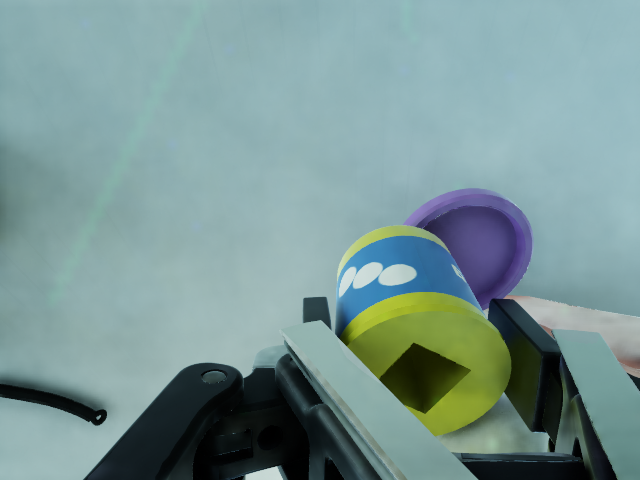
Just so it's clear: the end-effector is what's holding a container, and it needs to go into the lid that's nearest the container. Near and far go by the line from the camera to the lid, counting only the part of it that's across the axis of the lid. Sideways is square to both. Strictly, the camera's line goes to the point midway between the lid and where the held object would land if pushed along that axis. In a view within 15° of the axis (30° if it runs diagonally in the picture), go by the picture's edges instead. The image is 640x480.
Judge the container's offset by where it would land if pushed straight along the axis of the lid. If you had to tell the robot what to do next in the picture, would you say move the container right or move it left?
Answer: I'd say move it right.
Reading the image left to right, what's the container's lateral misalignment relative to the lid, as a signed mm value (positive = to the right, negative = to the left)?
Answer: -22 mm
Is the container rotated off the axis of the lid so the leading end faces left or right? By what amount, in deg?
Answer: Right, 6.5°
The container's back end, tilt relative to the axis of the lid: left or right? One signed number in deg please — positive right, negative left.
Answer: -6.5
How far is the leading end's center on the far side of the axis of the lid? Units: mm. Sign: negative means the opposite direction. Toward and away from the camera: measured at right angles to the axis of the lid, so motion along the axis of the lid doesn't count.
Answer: -16
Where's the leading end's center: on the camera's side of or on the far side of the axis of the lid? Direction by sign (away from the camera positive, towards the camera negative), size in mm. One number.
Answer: -16
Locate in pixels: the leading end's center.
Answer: [394, 271]
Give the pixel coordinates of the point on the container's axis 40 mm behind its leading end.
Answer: [414, 357]
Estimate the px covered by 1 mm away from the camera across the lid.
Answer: 2.3
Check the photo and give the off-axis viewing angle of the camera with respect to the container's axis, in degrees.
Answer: 36.8°
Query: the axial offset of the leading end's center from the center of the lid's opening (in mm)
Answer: 8 mm
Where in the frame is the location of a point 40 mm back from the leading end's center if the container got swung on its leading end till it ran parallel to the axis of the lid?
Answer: [429, 349]
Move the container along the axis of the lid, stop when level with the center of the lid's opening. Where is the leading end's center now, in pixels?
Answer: [388, 260]
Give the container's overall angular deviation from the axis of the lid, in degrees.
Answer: 6.5°
